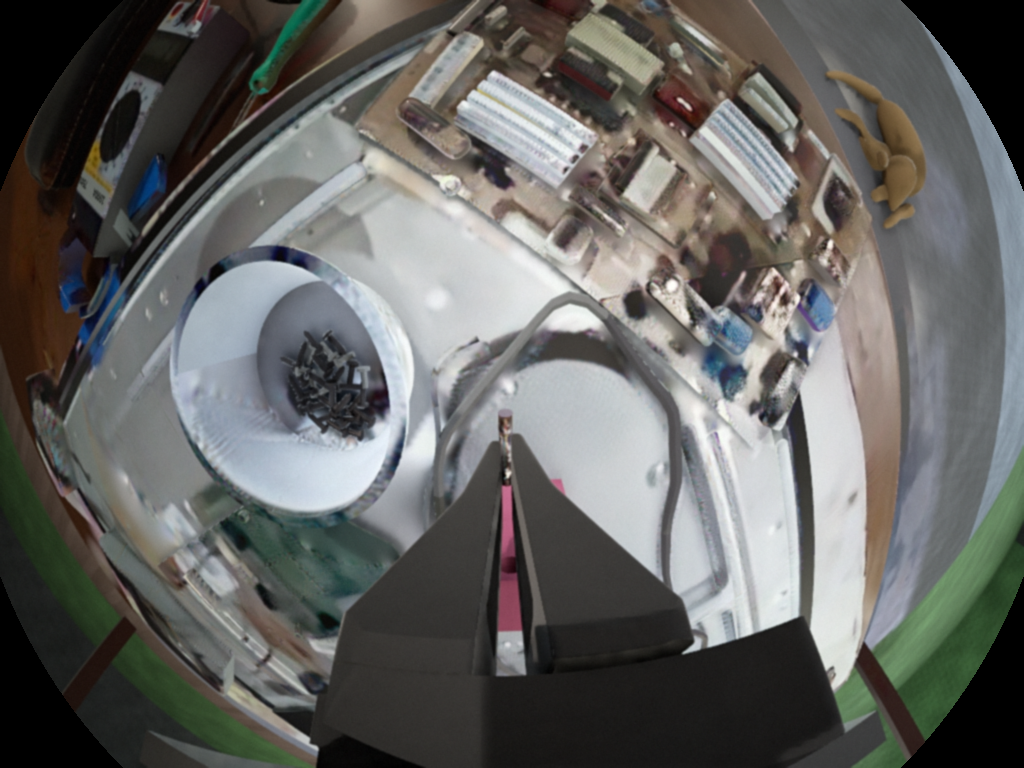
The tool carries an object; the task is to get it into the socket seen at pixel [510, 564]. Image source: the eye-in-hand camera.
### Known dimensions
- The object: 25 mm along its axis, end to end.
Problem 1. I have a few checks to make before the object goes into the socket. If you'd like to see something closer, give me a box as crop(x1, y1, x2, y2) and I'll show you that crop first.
crop(380, 380, 600, 600)
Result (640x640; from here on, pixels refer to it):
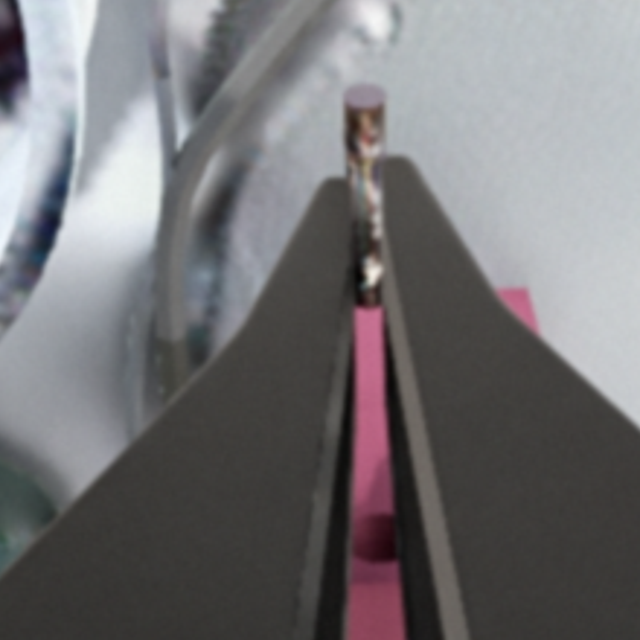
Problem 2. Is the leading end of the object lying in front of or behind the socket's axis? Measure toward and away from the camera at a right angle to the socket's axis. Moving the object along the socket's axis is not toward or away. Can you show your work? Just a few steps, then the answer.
Leading end at (368, 296), socket at (380, 537)
Gap along the axis ≈ 28.6 mm
Pushed straight in, it lands at (377, 494)
Its miss has a component of 43.2 px away from the viewer
Scale that way ≈ 5.39 px/mm
Offset = 43.2 / 5.39 = 8.0 mm
=> behind
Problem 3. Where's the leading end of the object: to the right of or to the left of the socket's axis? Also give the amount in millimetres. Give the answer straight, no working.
0.0 mm
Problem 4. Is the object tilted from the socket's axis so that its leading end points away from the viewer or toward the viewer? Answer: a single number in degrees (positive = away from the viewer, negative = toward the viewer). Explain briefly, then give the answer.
If it were straight, the object would be seen about 60° from end-on
It's seen about 51° from end-on
Its rear end leans 60 - 51 = 9° toward the viewer, so its leading end points away from the viewer
=> 9
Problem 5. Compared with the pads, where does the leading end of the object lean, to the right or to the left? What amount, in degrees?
1° right
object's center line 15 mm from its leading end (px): (363, 183)
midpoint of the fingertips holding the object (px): (366, 208)
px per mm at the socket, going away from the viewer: 5.6
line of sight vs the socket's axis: 47°
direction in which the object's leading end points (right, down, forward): [0.03, 0.91, 0.42]
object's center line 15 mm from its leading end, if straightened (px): (363, 171)
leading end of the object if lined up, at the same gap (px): (370, 334)
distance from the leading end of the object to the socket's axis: 8.0 mm
